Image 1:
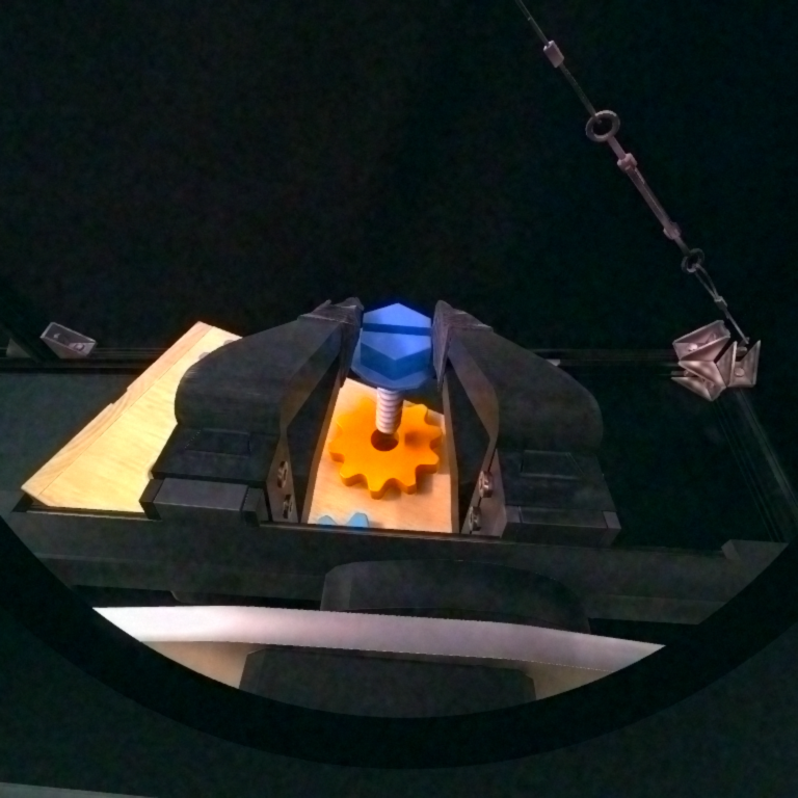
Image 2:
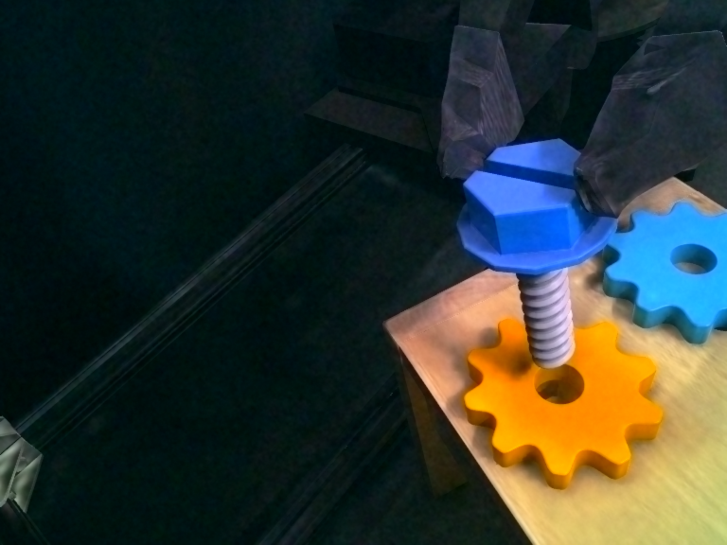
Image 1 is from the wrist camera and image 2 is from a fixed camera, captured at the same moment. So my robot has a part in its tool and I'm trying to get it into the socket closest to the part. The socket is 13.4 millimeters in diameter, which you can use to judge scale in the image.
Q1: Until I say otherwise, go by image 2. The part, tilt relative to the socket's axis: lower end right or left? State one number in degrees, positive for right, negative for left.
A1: 6
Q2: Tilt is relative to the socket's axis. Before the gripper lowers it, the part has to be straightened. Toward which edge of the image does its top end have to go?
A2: Right
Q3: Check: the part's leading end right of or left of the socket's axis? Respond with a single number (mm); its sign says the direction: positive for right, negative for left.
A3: -2
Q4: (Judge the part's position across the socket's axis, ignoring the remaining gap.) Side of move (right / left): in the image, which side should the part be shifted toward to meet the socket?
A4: Right
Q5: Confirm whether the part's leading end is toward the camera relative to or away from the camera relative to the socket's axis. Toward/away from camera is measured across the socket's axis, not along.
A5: Away
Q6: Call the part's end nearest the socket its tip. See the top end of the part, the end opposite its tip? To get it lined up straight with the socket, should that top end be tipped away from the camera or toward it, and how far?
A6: Toward the camera, 3 degrees.
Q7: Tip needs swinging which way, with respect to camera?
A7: Away from the camera.
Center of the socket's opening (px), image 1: [385, 438]
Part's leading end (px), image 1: [388, 423]
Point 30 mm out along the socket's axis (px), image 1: [379, 401]
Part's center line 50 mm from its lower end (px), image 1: [395, 347]
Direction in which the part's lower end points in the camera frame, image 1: [-0.07, 0.59, 0.80]
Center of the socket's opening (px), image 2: [558, 382]
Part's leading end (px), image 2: [551, 354]
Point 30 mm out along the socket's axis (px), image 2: [563, 317]
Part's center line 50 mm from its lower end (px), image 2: [531, 211]
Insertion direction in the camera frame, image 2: [0.19, 0.67, 0.71]
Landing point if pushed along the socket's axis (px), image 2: [550, 379]
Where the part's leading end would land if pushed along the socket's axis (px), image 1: [390, 438]
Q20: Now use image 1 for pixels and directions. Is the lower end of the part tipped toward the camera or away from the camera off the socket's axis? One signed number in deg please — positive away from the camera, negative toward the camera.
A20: 1
